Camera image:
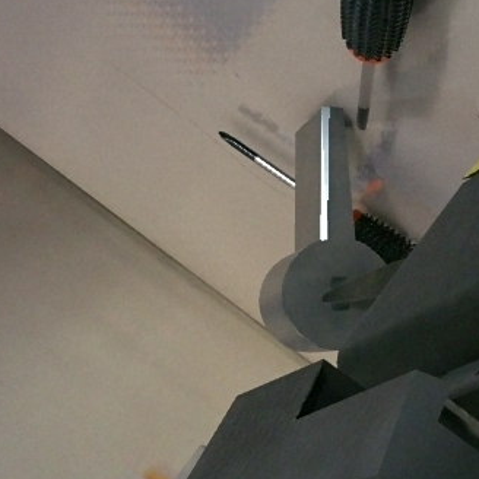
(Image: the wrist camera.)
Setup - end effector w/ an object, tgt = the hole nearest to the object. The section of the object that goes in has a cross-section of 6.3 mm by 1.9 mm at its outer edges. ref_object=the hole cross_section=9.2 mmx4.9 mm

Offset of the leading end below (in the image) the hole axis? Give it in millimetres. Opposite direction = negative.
1.6
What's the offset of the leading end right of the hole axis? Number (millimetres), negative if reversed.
-4.4
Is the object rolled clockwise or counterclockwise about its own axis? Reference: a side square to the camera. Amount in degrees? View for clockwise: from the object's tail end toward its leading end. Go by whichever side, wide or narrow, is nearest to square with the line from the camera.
28 deg clockwise
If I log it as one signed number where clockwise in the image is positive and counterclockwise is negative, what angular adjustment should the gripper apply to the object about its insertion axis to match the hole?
-13°
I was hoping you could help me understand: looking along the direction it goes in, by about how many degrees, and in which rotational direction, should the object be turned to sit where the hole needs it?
13° counterclockwise
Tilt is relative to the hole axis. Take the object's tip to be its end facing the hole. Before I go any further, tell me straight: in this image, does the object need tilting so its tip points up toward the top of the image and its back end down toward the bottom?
Yes
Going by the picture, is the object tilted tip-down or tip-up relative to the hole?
tip-down
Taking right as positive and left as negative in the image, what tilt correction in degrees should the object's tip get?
15°
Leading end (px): (323, 299)
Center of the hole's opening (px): (339, 293)
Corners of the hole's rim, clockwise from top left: (330, 276), (348, 276), (349, 310), (331, 311)
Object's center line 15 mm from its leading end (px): (351, 290)
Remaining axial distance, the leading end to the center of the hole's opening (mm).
Can't tell exactly from nearly end-on: about 0 to 19 mm. A side view would help.
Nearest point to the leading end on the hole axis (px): (340, 293)
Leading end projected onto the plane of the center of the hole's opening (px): (323, 299)
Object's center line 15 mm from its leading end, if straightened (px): (337, 295)
